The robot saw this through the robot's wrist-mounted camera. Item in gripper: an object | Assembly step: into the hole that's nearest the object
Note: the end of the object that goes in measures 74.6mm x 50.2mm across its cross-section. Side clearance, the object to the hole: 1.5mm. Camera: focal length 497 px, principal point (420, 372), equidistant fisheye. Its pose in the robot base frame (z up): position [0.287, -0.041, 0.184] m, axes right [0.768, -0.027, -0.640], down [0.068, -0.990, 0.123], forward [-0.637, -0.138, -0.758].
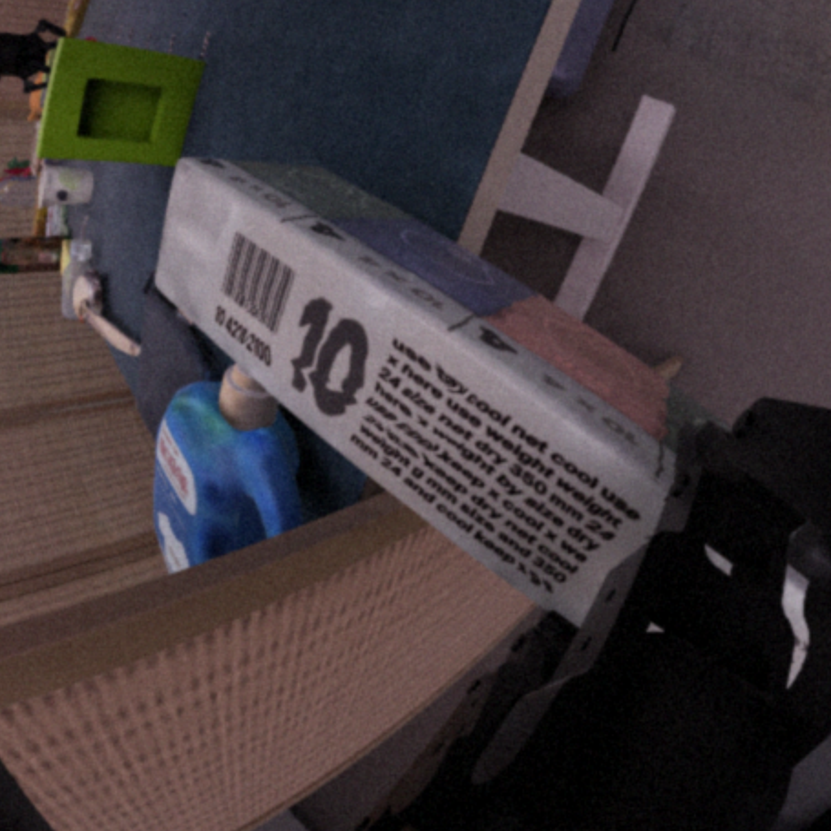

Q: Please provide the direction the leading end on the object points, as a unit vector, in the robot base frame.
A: [-0.81, 0.54, 0.22]

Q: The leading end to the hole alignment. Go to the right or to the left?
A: Right

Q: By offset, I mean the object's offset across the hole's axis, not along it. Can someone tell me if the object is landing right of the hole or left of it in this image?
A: It's landing left of it.

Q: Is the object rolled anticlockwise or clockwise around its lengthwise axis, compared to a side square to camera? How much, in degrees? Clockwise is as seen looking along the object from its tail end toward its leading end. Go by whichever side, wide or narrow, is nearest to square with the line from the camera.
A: Anticlockwise, 26.0°

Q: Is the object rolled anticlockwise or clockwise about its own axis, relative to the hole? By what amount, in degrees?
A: Anticlockwise, 0.6°

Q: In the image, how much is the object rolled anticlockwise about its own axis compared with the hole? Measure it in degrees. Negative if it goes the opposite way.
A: 0.6

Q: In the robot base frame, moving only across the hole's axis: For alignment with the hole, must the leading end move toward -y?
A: No

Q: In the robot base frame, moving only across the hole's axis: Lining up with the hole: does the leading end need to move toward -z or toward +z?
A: -z

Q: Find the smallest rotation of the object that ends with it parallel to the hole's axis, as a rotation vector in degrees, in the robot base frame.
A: [-6, -11, 5]

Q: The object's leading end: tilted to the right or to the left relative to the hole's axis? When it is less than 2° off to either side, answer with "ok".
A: Left

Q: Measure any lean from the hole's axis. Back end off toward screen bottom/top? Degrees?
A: Toward screen bottom, 10.8°

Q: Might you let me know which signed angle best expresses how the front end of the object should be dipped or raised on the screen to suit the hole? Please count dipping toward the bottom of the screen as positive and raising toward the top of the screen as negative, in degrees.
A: +10.8°

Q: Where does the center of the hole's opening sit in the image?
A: (122, 111)

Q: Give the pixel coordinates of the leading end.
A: (237, 217)

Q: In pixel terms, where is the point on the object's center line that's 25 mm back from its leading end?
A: (278, 244)

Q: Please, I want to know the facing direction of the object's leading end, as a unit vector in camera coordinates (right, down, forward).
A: [-0.78, -0.56, 0.27]

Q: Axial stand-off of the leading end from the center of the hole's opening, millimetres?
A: Hard to tell when looking along the axis: about 283 to 331 mm. A side view would help.

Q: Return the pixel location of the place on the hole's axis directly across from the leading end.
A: (282, 196)

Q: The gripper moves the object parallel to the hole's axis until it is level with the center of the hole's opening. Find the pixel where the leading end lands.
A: (100, 121)
